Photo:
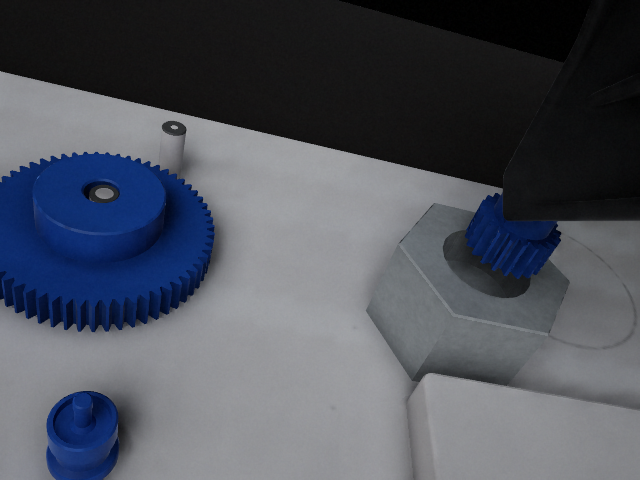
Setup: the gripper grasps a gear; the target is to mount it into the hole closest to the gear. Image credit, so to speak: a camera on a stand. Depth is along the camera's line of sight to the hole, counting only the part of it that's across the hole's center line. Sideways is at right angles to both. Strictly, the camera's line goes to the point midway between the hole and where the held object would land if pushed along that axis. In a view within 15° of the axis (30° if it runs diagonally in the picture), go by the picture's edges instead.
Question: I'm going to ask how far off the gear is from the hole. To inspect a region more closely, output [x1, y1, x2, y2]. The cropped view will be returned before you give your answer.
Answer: [440, 200, 610, 370]
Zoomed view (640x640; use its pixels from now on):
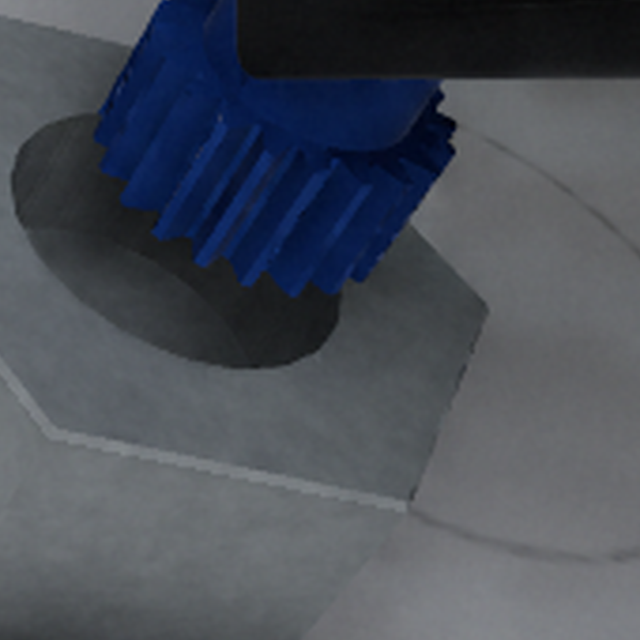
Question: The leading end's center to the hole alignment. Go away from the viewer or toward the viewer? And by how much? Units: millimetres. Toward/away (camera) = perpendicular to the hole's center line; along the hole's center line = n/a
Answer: Toward, 3 mm
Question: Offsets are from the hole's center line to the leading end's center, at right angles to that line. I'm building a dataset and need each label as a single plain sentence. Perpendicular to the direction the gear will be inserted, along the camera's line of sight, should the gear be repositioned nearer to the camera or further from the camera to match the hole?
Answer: It should be repositioned nearer to the camera.
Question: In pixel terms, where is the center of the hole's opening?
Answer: (176, 234)
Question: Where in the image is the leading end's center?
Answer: (237, 184)
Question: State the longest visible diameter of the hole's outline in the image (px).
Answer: 361 px
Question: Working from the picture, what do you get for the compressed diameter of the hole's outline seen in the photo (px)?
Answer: 206 px
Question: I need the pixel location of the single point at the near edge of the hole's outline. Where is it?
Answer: (115, 326)
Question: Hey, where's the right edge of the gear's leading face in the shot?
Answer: (377, 265)
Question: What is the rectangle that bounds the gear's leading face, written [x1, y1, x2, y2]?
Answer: [92, 82, 380, 295]
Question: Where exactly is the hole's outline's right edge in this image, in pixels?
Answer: (334, 330)
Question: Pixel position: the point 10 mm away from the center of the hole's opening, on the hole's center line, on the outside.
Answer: (238, 136)
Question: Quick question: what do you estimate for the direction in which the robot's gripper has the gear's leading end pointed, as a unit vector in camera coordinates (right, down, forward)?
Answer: [-0.25, 0.72, 0.64]
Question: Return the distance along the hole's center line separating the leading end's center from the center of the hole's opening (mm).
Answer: 4 mm
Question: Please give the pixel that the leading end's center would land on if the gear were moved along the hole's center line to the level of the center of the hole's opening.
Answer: (210, 225)
